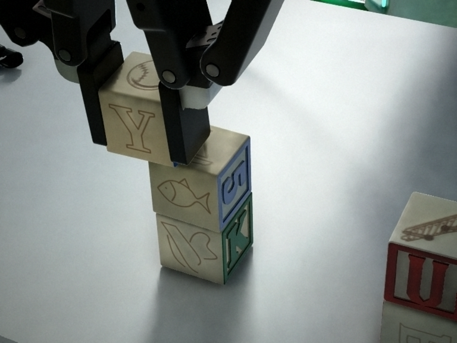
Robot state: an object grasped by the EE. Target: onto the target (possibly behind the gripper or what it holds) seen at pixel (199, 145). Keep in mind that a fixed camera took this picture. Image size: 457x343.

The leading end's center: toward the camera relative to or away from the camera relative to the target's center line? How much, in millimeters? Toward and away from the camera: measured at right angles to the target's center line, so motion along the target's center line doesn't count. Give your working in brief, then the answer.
Leading end at [158, 139], target at [199, 145]
Gap along the axis ≈ 2.5 mm
Pushed straight on, it lands at [159, 144]
Its miss has a component of 3.4 px away from the camera
Scale that way ≈ 1.5 px/mm
Offset = 3.4 / 1.5 = 2.3 mm
=> Away, 2.3 mm
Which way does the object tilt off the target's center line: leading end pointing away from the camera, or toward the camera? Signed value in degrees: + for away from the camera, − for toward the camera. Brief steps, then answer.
If it were straight, the object would be seen about 54° from end-on
It's seen about 54° from end-on
Its rear end leans 54 - 54 = 0°
=> 0
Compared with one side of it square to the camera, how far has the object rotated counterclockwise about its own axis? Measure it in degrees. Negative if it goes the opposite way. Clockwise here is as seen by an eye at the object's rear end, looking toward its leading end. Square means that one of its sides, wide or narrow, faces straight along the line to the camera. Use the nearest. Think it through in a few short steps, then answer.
Across its leading end, its midline runs from [125, 131] to [192, 147]
Square to the camera, that would run from [120, 145] to [196, 133]
So it's rolled about 34° clockwise
=> -34
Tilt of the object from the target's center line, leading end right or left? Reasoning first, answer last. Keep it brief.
Leading end at [158, 139]
30 mm back along its center line: [148, 75]
If it were straight, that would be at [153, 75]
The difference has a component of 4.5 px left
At about 2.65 px/mm, that's 4.5 / 2.65 = 1.7 mm
Its rear end leans asin(1.7 / 30) = 3° that way, so its leading end points right
=> Right
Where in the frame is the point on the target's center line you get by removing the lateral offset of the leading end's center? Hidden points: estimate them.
[199, 139]
